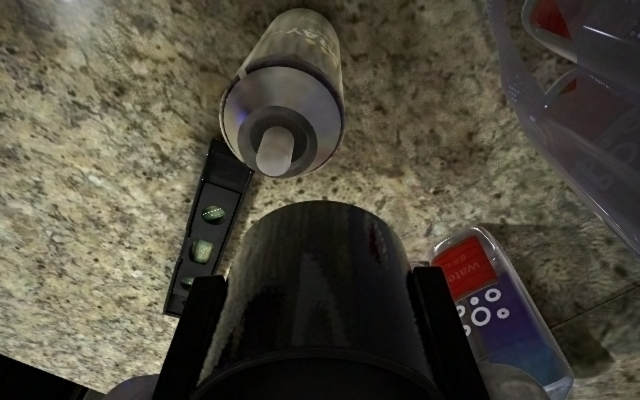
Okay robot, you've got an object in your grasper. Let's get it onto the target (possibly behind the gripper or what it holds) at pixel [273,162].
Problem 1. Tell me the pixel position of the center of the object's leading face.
(320, 276)
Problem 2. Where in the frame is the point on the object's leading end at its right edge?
(406, 285)
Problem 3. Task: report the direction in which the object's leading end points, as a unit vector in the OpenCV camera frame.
[0.01, -0.48, 0.87]
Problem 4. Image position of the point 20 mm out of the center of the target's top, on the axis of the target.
(265, 195)
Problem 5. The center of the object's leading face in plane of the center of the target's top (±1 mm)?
no
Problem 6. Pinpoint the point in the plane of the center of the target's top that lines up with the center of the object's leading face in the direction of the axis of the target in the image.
(321, 208)
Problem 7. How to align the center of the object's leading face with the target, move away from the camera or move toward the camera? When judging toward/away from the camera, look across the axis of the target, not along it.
toward
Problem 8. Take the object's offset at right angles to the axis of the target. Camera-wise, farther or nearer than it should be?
Farther
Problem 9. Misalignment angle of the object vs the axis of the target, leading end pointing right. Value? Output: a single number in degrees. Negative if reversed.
1
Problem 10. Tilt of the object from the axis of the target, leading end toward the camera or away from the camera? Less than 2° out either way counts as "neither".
away
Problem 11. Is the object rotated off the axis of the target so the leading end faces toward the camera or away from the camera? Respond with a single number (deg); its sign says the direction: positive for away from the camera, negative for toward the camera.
6
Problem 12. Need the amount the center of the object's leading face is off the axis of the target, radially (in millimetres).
26 mm
